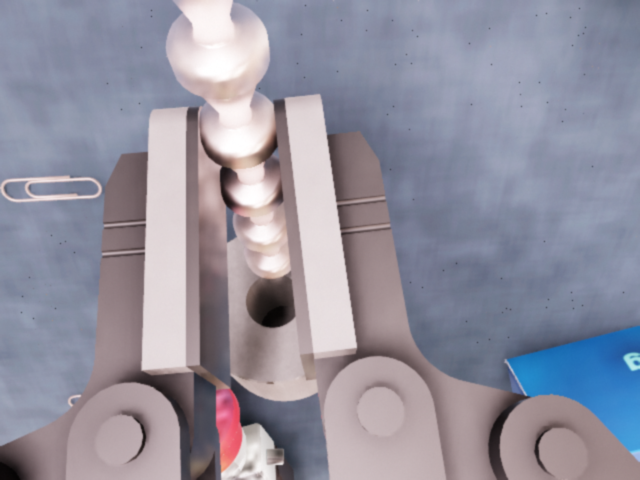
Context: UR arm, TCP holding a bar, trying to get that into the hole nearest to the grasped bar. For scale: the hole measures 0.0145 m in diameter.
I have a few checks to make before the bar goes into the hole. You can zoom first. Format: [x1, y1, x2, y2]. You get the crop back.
[200, 120, 450, 370]
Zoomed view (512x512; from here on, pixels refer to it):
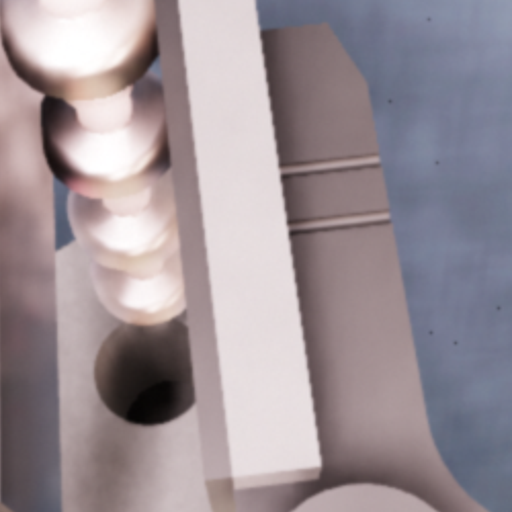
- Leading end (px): (147, 277)
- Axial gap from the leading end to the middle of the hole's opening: 24 mm
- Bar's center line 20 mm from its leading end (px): (127, 199)
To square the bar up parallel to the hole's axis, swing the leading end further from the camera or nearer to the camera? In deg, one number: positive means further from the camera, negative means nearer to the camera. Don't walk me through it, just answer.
0
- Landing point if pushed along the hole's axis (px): (167, 344)
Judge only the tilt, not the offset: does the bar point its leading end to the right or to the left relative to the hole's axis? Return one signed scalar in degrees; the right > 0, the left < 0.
-1
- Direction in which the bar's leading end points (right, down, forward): [0.02, 0.39, 0.92]
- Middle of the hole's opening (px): (150, 369)
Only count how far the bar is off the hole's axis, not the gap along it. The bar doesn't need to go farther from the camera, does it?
No, it doesn't.
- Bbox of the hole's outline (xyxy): [94, 315, 207, 425]
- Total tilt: 1 degree
